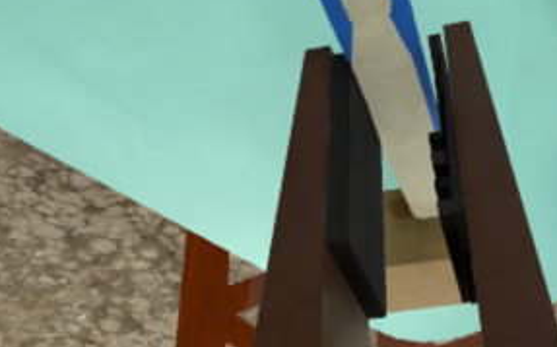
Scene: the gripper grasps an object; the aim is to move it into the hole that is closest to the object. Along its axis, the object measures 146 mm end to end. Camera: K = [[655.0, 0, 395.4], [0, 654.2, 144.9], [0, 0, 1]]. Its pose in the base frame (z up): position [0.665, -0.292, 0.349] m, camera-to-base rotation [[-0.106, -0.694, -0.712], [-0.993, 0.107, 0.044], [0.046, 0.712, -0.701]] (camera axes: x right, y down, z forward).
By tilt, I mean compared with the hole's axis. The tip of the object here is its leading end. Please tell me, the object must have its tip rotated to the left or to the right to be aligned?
To the left.
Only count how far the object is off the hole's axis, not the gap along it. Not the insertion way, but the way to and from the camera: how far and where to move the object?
3.3 mm farther from the camera
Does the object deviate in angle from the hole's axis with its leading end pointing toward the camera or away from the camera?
Away
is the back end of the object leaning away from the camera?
no
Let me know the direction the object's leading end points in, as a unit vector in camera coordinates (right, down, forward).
[0.18, 0.43, 0.88]
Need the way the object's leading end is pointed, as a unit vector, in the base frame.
[-0.95, -0.09, -0.30]
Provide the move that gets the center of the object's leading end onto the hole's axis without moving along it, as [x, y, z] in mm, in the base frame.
[0.7, 6.4, -3.1]
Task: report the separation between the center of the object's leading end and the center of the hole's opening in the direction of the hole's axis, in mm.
2.6 mm
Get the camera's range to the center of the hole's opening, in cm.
17.6 cm
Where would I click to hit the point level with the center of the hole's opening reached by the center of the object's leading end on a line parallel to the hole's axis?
(438, 214)
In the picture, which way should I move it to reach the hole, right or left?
left
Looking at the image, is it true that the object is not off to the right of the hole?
No
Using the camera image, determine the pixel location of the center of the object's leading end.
(438, 210)
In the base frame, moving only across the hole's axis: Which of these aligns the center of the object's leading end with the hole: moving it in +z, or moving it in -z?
-z
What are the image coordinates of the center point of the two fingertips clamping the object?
(401, 93)
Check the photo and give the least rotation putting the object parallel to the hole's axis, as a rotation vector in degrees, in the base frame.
[1, 5, -5]
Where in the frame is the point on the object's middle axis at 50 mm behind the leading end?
(406, 121)
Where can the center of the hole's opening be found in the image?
(413, 206)
